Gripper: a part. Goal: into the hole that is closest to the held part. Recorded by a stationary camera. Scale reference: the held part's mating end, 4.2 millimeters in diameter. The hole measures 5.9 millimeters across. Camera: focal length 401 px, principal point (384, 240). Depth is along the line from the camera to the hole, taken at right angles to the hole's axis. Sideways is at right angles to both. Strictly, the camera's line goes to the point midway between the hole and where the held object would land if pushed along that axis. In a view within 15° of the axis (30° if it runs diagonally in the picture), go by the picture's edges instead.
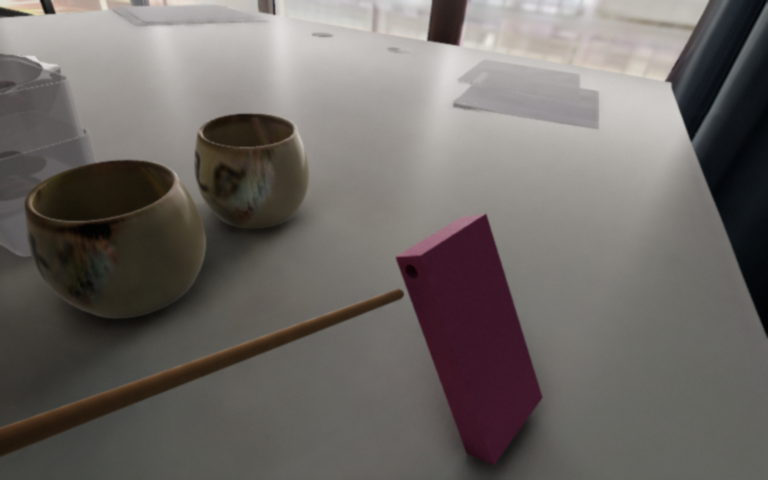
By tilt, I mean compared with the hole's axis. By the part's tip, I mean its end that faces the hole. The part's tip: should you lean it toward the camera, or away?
away
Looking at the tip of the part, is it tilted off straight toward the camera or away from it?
Toward
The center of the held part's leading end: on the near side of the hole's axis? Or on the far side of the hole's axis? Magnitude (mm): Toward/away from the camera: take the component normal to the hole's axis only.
far side, 3 mm
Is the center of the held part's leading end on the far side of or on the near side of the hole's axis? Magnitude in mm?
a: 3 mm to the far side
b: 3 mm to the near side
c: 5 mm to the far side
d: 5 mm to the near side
a
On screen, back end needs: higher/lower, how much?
Lower, 12°
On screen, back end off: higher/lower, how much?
Higher, 12°
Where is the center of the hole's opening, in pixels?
(411, 271)
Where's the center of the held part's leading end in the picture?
(402, 292)
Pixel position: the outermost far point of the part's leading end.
(400, 294)
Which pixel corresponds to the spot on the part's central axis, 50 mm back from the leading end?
(265, 343)
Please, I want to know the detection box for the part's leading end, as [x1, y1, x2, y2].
[399, 287, 405, 297]
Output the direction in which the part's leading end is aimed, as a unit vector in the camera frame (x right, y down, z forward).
[0.84, -0.24, 0.49]
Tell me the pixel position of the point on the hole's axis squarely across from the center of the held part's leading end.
(399, 280)
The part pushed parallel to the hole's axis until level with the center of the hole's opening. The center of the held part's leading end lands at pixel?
(414, 284)
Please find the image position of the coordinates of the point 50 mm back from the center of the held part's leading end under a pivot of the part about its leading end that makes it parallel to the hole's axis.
(285, 374)
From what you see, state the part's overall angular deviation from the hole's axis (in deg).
14 deg
